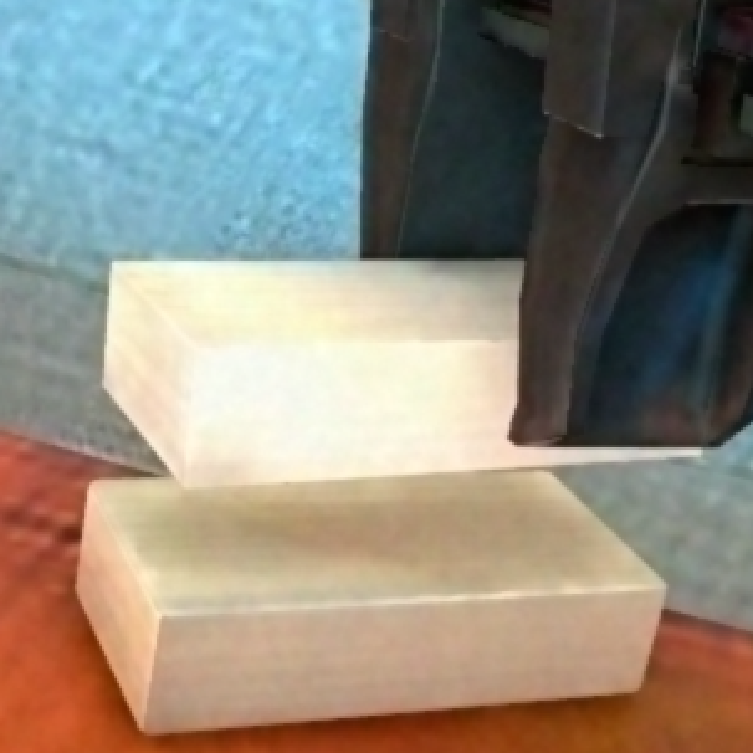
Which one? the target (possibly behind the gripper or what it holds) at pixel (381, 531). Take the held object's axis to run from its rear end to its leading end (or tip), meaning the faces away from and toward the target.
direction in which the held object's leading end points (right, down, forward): [-0.12, 0.94, 0.31]

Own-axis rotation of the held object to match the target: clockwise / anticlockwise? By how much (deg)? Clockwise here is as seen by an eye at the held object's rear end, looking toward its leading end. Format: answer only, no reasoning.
clockwise, 1°
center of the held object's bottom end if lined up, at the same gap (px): (403, 422)
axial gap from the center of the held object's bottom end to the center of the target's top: 13.8 mm
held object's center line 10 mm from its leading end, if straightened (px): (420, 338)
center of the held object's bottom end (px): (403, 421)
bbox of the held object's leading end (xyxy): [101, 368, 703, 491]
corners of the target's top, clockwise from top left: (84, 476), (550, 467), (676, 586), (158, 616)

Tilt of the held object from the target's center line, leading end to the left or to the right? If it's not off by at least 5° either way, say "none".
none

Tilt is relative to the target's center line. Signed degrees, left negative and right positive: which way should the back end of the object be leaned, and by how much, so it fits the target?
+4°

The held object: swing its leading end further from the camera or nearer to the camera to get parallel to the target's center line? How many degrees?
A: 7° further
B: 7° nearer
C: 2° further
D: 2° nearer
C
